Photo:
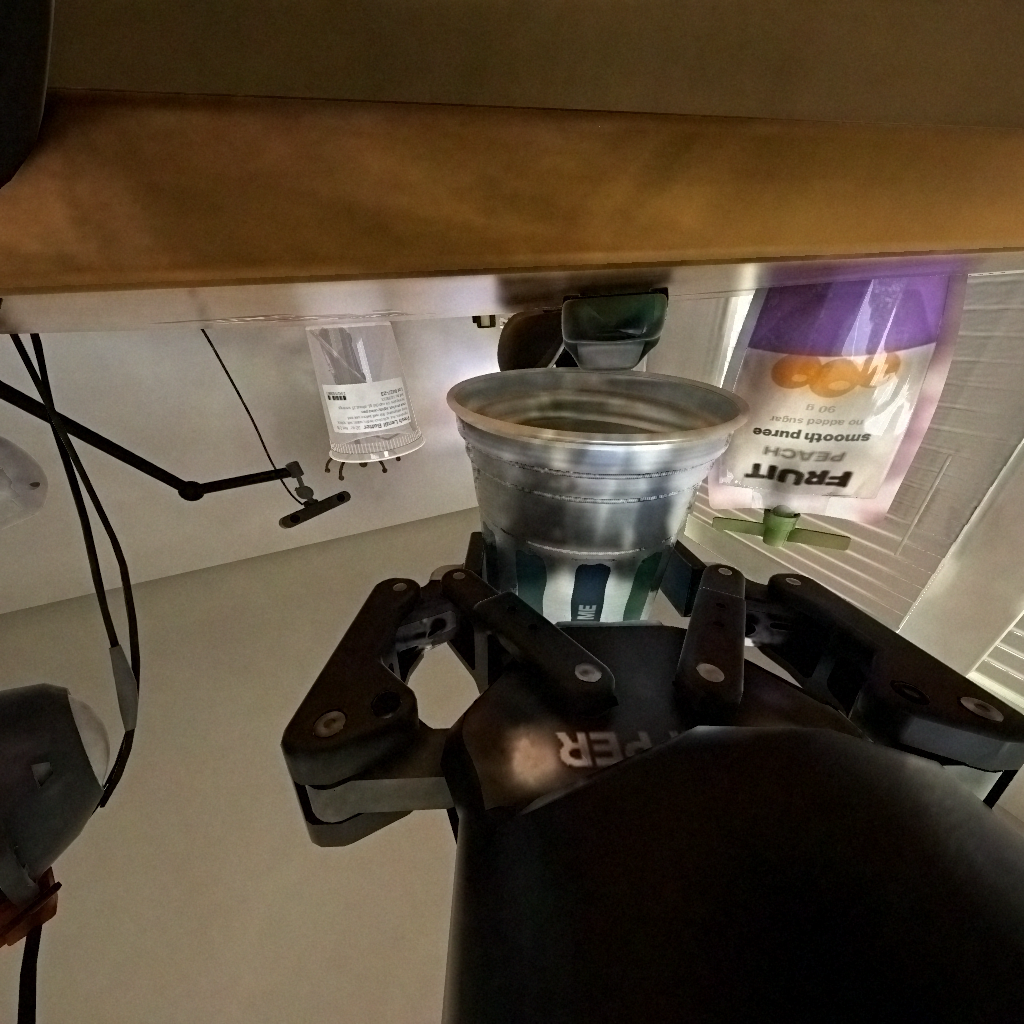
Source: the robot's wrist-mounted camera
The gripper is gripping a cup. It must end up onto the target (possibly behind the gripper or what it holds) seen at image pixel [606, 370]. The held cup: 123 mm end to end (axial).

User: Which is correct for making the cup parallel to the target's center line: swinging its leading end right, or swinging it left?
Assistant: Left

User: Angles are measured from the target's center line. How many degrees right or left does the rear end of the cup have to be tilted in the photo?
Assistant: 4° right.

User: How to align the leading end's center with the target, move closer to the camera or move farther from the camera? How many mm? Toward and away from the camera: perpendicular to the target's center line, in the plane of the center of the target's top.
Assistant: Unclear from this view: somewhere between 2.0 mm closer and 8.0 mm farther. I'd look again from closer, or from another side.

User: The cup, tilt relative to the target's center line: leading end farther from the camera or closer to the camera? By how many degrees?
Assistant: Closer, 1°
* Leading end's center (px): x=588, y=389
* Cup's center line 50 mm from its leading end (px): x=574, y=514
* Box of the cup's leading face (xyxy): [446, 366, 751, 435]
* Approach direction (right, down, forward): [-0.06, -0.87, -0.48]
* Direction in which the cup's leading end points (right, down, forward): [0.00, -0.86, -0.51]
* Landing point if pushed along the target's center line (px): x=589, y=370
